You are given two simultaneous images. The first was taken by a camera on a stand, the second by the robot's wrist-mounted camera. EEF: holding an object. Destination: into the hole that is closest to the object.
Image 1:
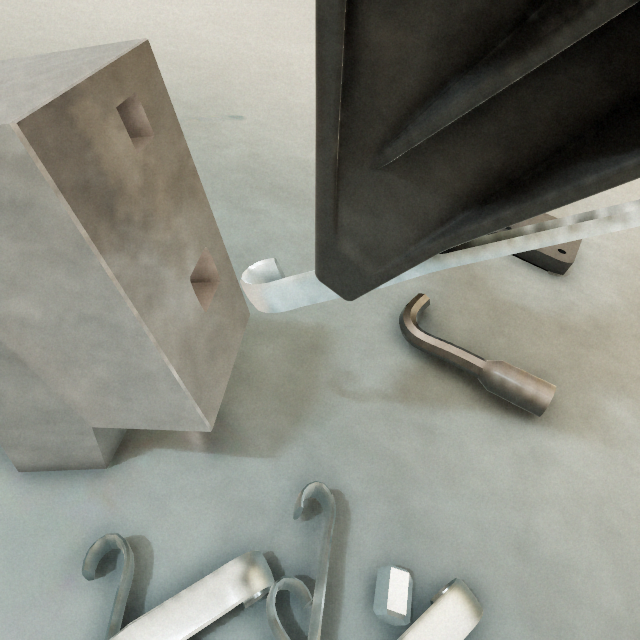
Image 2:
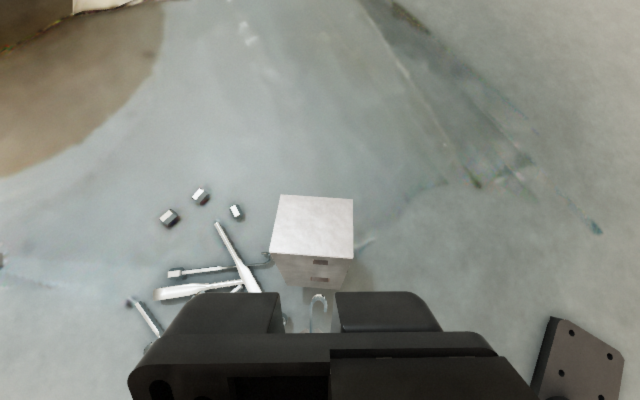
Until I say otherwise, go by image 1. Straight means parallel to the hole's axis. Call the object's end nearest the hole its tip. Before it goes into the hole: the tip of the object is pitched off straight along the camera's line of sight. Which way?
Away from the lens
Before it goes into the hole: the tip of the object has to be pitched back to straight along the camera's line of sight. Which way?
Toward the lens
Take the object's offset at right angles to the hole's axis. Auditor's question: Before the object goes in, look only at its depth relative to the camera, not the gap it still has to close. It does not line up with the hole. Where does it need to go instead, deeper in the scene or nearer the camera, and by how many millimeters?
Nearer the camera, 3.0 mm
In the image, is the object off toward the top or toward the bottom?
Bottom
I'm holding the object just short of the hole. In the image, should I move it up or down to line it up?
up
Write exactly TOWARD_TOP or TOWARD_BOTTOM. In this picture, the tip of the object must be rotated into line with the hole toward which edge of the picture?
TOWARD_TOP
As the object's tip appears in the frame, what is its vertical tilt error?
Tip tilted down
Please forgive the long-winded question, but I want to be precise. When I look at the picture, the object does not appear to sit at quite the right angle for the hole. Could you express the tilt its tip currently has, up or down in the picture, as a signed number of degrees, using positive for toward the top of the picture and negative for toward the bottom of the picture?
-11°
